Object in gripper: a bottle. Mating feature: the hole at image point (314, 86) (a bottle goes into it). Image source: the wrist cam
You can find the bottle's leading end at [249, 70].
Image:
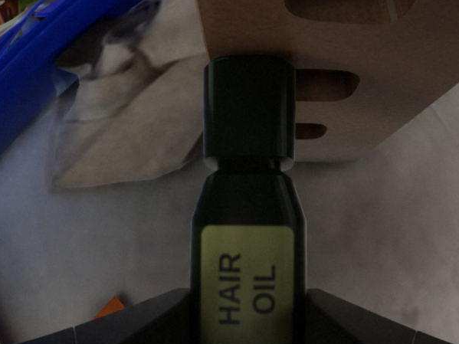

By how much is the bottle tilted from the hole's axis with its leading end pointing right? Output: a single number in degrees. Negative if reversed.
1
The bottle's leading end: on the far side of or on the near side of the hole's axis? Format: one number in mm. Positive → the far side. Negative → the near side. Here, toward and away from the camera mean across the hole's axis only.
-13.7
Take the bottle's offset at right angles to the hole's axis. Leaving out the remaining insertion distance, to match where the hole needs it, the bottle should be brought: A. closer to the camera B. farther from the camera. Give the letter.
B
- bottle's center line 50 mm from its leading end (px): [248, 271]
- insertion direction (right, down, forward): [0.00, -0.99, 0.13]
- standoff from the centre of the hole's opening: 1.3 mm
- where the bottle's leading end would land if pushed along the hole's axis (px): [249, 66]
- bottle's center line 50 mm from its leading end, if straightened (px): [250, 272]
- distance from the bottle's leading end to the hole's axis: 22.1 mm
